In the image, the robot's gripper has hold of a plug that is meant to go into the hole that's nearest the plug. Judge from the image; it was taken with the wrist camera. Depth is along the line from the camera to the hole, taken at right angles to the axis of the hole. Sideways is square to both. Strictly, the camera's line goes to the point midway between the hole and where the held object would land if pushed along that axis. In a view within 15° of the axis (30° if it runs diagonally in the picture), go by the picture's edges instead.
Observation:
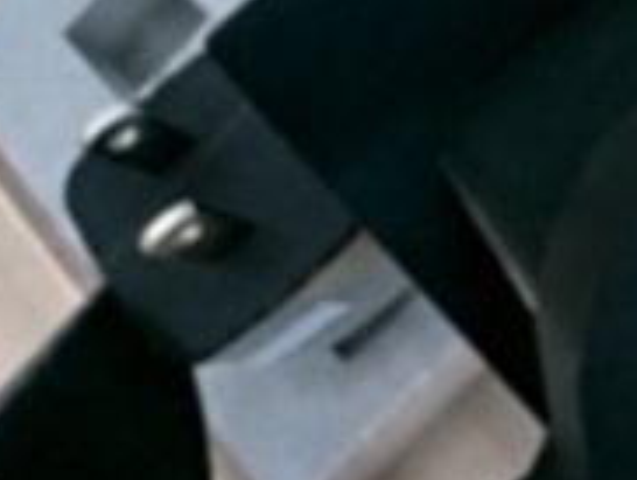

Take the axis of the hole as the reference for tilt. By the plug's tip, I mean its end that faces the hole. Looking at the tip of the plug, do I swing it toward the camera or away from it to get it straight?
Toward

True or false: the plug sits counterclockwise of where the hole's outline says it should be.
False.

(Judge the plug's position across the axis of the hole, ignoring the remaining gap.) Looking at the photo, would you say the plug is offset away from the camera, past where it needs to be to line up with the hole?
No

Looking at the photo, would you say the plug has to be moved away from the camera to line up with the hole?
Yes

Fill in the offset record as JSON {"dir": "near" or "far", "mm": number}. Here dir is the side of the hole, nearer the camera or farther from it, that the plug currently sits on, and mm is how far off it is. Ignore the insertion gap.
{"dir": "near", "mm": 2}

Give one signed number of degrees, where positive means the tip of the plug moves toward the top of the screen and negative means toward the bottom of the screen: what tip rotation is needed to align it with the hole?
-2

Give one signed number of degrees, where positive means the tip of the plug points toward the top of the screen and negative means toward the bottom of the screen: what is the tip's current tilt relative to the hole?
2
